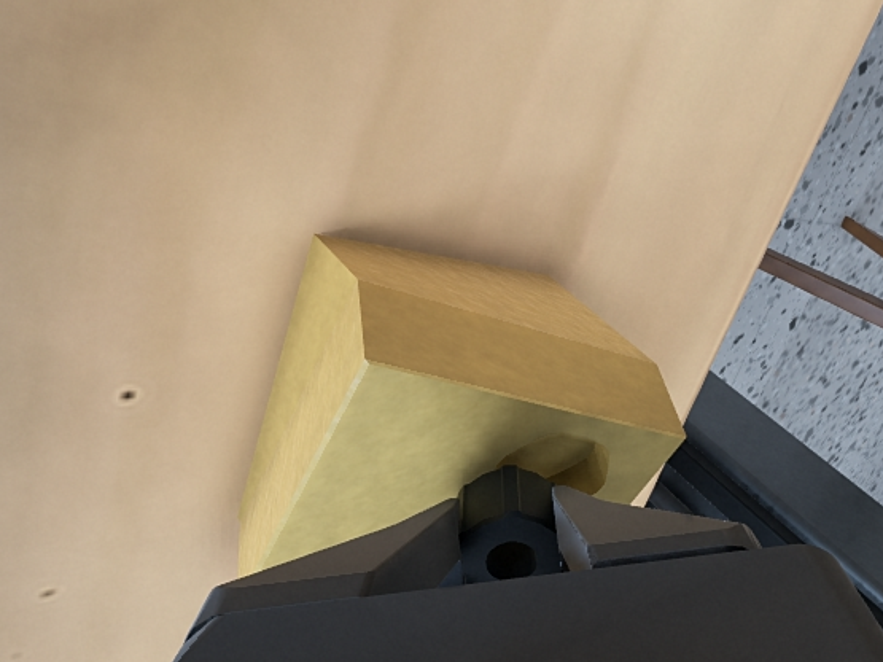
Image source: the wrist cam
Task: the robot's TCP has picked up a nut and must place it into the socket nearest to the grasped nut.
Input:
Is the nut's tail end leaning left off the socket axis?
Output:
Yes

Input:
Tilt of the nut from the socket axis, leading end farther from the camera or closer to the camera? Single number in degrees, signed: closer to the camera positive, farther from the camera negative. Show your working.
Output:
If it were straight, the nut would be seen about 53° from end-on
It's seen about 37° from end-on
Its tail end leans 53 - 37 = 16° closer to the camera, so its leading end points farther from the camera
Answer: -16

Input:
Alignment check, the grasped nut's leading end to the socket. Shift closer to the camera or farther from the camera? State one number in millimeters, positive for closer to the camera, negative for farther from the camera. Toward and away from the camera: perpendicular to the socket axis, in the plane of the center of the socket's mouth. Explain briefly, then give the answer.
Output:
Leading end at (509, 507), socket at (552, 475)
Gap along the axis ≈ 4.6 mm
Pushed straight in, it lands at (505, 489)
Its miss has a component of 2.2 px farther from the camera
Scale that way ≈ 3.15 px/mm
Offset = 2.2 / 3.15 = 0.7 mm
Answer: 0.7

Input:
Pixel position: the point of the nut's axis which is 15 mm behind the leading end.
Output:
(511, 559)

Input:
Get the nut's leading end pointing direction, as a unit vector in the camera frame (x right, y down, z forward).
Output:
[-0.11, -0.49, 0.86]

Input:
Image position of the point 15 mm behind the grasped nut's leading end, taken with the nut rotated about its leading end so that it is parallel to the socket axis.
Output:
(523, 572)

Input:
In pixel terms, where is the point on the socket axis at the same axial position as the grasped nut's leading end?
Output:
(556, 493)
